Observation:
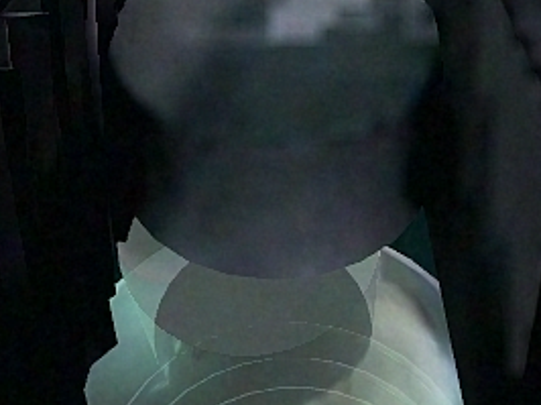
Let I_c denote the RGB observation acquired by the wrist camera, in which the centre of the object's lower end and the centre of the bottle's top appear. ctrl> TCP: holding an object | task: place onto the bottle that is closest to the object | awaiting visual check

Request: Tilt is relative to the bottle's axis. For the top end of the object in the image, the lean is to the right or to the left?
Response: right
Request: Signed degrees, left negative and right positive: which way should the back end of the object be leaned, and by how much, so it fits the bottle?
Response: -3.3°
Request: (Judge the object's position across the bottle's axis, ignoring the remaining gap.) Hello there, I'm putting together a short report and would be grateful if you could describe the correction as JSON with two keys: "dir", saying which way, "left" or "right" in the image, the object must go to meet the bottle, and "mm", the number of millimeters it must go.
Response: {"dir": "left", "mm": 2.9}
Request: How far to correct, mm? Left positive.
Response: 2.9 mm
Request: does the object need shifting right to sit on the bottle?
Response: no
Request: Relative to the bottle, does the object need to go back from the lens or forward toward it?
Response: Forward toward the lens, 3.0 mm.
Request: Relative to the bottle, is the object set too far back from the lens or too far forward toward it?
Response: Too far back from the lens, 3.0 mm.
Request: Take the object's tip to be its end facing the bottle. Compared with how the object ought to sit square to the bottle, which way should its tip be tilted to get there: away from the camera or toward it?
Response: Away from the camera
